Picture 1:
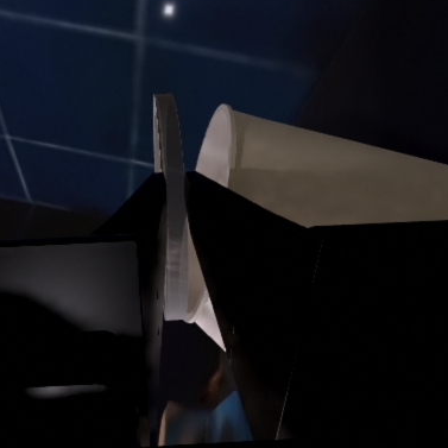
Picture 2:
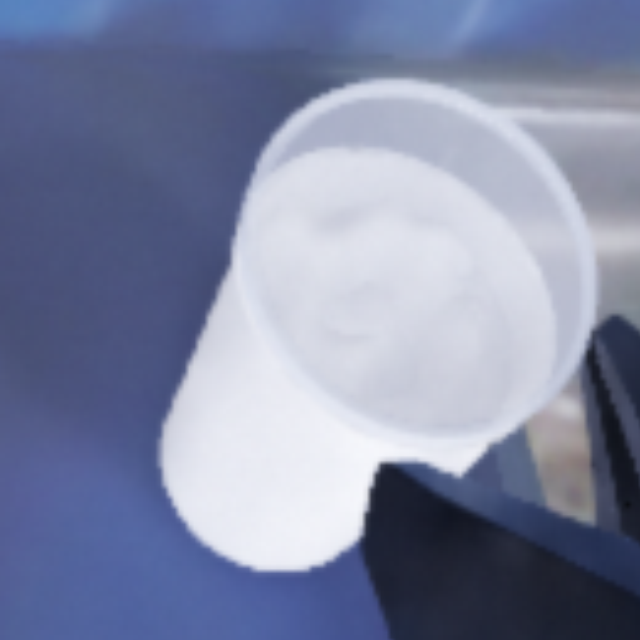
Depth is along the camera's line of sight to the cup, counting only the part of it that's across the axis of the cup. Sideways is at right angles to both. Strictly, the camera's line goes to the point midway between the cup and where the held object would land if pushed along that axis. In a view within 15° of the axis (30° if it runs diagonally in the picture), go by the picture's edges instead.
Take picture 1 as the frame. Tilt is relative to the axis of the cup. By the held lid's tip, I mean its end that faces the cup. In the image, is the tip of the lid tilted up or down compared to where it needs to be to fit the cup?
up

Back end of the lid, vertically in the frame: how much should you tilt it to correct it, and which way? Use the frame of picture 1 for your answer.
14°, up
